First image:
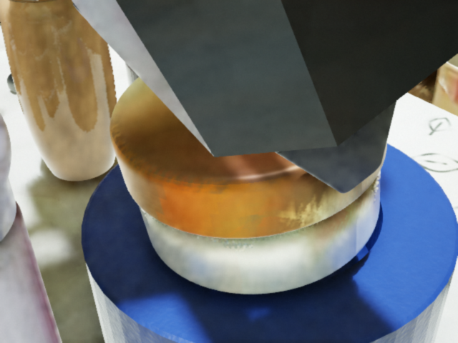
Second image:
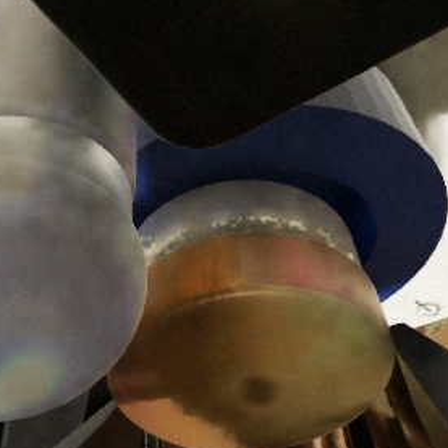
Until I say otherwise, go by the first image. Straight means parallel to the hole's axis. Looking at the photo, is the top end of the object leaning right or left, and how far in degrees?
Left, 6.3°

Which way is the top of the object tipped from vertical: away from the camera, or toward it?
toward

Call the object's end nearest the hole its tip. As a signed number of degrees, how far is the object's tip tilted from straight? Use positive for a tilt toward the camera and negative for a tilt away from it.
-3.8°

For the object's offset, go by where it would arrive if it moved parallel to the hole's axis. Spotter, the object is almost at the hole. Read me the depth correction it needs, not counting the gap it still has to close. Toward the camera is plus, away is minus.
-9.0 mm

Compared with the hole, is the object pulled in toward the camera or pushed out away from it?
Pulled in

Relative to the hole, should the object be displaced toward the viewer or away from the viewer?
Away from the viewer

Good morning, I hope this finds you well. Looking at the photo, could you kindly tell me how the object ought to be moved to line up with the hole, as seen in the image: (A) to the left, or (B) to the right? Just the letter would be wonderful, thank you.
B

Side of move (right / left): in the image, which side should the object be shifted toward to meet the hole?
Right
